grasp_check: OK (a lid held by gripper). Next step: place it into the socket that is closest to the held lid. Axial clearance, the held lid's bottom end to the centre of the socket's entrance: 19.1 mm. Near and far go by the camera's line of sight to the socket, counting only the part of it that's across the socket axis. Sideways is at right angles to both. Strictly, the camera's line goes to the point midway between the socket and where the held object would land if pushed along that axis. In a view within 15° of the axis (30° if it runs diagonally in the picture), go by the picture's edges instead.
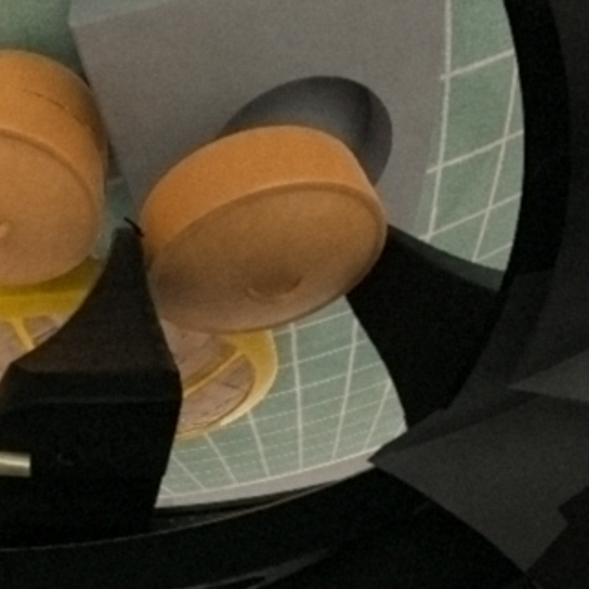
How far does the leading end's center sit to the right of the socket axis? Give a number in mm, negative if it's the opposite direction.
-18
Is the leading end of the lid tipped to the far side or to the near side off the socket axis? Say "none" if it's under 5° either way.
none
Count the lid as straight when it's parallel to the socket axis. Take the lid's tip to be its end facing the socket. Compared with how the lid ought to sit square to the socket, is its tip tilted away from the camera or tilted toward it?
Toward it
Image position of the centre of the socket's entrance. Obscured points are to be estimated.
(302, 168)
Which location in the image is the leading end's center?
(254, 219)
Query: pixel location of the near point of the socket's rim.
(271, 88)
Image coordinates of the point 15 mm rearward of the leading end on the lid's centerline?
(268, 264)
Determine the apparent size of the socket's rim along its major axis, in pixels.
204
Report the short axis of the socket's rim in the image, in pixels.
147
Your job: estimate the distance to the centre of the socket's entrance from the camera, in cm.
15.1 cm
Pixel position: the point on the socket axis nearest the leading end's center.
(323, 212)
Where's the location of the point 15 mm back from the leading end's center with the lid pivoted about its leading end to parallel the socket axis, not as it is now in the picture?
(268, 262)
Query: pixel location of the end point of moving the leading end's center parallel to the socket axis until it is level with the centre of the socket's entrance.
(238, 172)
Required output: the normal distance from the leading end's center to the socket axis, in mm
20
